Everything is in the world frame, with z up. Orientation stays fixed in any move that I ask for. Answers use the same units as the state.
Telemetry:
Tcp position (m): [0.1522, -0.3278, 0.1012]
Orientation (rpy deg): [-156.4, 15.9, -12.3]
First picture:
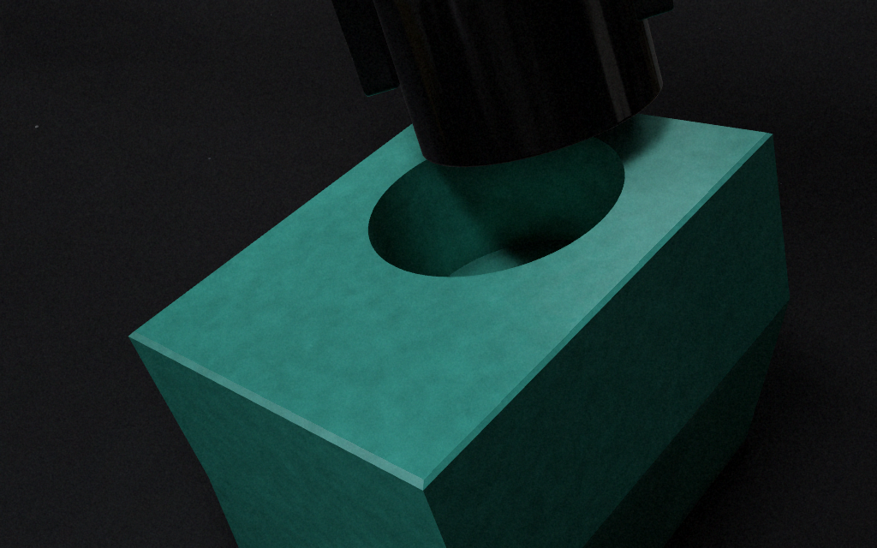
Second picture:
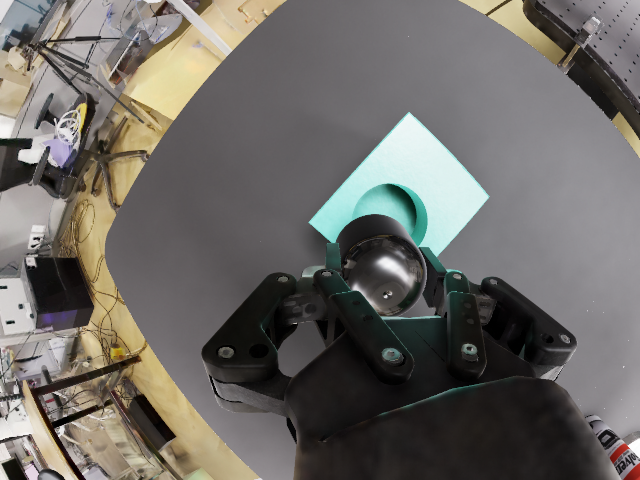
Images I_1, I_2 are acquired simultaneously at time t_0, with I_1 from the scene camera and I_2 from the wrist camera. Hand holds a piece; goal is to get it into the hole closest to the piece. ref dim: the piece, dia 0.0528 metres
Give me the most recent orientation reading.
[-156.4, 15.9, -12.3]
